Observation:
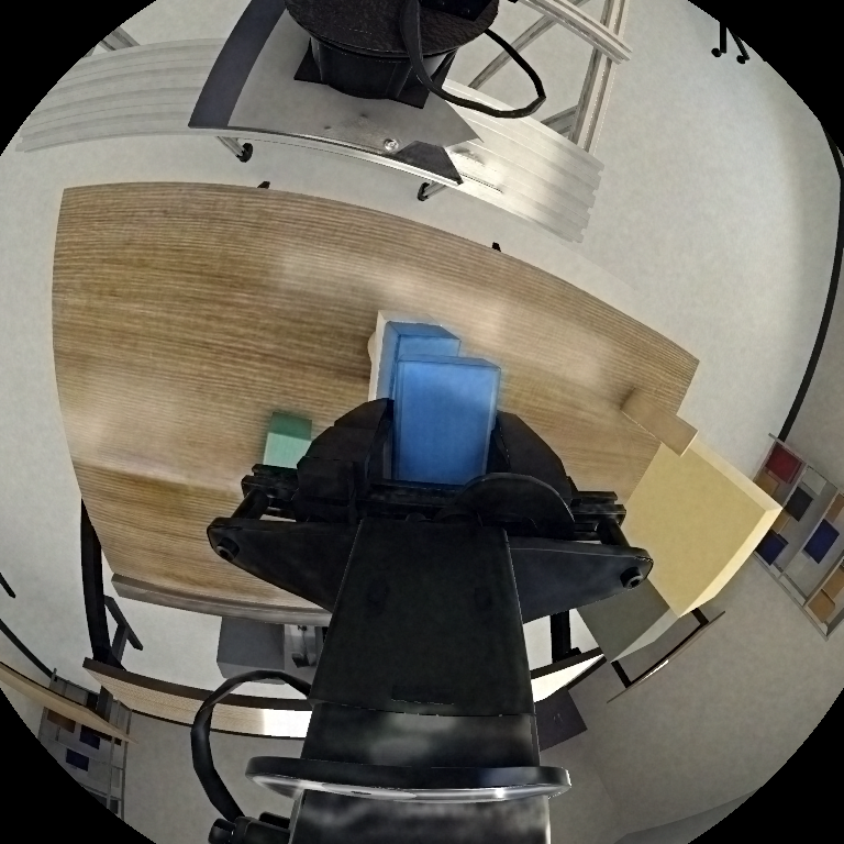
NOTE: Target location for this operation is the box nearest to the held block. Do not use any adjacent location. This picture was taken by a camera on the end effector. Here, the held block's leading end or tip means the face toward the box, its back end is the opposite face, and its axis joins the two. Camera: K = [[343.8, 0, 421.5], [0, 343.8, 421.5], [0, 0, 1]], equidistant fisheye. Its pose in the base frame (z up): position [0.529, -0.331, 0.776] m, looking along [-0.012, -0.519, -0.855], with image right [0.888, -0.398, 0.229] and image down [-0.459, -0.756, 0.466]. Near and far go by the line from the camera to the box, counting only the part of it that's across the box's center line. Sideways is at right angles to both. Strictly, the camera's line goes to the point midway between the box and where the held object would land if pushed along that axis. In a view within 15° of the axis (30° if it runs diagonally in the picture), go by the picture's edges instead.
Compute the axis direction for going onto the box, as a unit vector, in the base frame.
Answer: [0.00, 0.00, -1.00]
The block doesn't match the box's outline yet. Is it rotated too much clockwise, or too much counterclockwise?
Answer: It's rotated too much counterclockwise.
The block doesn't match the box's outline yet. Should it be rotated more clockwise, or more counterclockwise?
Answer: It should be rotated more clockwise.
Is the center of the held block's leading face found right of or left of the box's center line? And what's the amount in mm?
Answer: left, 0.3 mm
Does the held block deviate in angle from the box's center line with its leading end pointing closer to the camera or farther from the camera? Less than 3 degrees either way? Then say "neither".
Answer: farther
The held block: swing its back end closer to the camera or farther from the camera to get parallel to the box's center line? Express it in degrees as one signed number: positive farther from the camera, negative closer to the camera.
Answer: +18
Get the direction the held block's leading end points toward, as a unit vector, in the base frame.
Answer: [0.15, -0.31, -0.94]
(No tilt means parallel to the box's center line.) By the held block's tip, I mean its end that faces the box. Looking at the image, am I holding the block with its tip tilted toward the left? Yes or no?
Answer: No
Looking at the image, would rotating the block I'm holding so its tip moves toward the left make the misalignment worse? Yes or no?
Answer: No
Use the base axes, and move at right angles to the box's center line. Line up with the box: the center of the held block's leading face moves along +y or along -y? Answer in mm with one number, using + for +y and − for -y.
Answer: +0.2
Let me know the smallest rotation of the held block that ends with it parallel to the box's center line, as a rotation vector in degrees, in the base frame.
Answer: [18, 9, 0]
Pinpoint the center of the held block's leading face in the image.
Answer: [437, 434]
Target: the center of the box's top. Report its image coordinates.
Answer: [419, 399]
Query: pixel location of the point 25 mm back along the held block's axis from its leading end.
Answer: [437, 459]
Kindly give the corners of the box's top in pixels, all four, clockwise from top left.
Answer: [397, 332], [463, 339], [437, 455], [380, 454]
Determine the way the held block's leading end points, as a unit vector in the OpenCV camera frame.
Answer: [0.04, -0.28, 0.96]
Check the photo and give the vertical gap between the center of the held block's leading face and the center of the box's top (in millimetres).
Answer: 31.2 mm
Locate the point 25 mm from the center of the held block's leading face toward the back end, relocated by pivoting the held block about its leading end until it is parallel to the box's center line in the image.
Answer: [458, 473]
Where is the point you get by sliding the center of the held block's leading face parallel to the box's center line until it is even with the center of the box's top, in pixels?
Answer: [419, 400]
